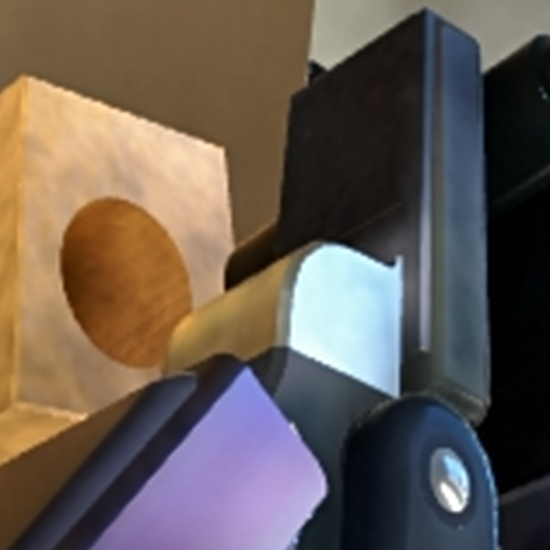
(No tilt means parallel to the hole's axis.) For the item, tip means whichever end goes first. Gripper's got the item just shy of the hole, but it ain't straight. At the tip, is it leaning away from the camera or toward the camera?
Away

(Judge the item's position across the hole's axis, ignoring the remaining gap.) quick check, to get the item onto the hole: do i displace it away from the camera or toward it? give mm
toward the camera, 8 mm

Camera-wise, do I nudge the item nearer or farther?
nearer

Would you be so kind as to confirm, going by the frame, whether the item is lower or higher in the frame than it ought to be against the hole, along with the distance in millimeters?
Lower, 10 mm

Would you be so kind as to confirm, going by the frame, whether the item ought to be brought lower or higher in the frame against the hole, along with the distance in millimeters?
Higher, 10 mm

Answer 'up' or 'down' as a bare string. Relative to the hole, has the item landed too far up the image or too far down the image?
down
